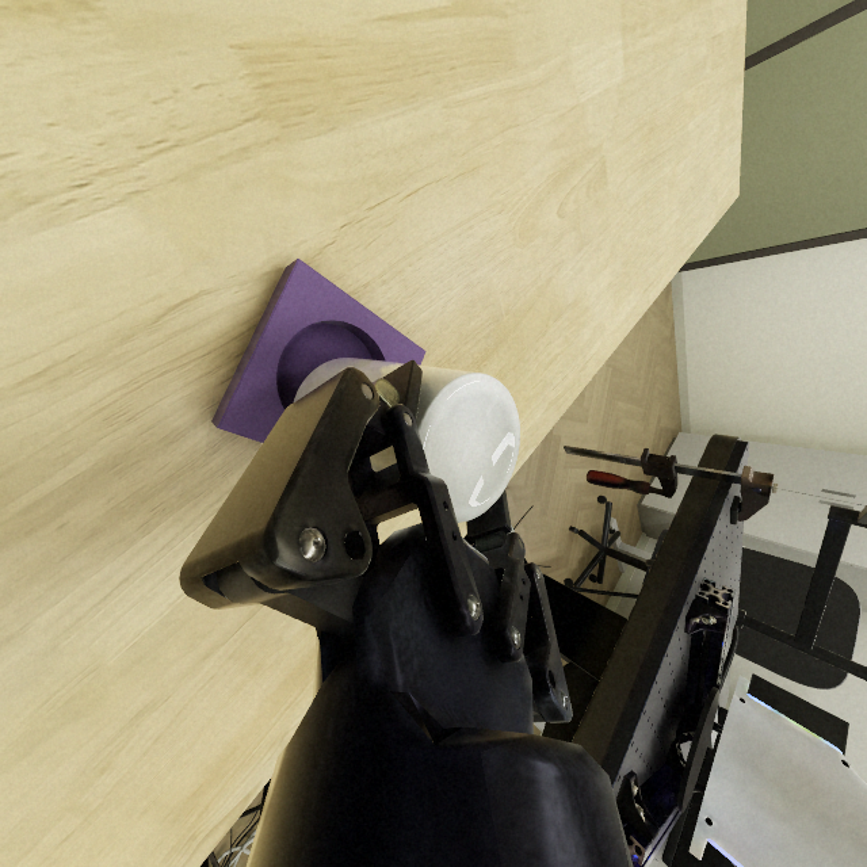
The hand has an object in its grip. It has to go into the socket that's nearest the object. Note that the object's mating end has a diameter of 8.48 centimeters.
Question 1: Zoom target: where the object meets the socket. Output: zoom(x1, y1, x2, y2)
zoom(190, 220, 510, 540)
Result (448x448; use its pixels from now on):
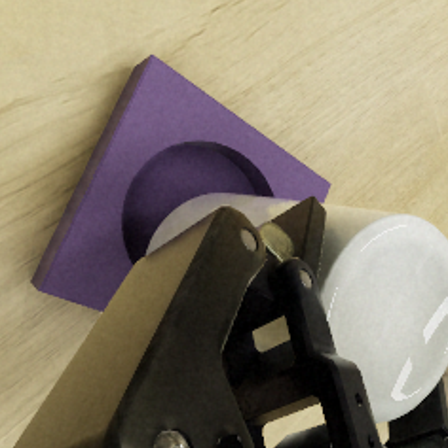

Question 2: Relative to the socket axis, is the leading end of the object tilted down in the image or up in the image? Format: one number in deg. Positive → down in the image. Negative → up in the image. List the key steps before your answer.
Leading end at (224, 274)
50 mm back along its center line: (274, 287)
If it were straight, that would be at (274, 288)
The difference has a component of 0.6 px up in the image
At about 2.23 px/mm, that's 0.6 / 2.23 = 0.3 mm
Its tail end leans asin(0.3 / 50) = 0° that way
Answer: 0

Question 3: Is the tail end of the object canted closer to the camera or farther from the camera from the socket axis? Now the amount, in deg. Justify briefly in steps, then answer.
If it were straight, the object would be seen about 26° from end-on
It's seen about 27° from end-on
Its tail end leans 27 - 26 = 1° farther from the camera, so its leading end points closer to the camera
Answer: farther, 1 degree

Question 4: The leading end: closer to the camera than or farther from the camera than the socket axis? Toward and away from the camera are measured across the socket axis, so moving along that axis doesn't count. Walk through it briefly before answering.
Leading end at (224, 274), socket at (209, 226)
Gap along the axis ≈ 7.9 mm
Pushed straight in, it lands at (218, 272)
Its miss has a component of 17.5 px farther from the camera
Scale that way ≈ 1.78 px/mm
Offset = 17.5 / 1.78 = 9.8 mm
Answer: farther
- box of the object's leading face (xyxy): [142, 192, 291, 352]
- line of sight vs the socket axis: 24 degrees
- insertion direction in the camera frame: [-0.63, -0.16, 0.76]
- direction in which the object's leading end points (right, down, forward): [-0.64, -0.16, 0.75]
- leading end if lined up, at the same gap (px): (215, 227)
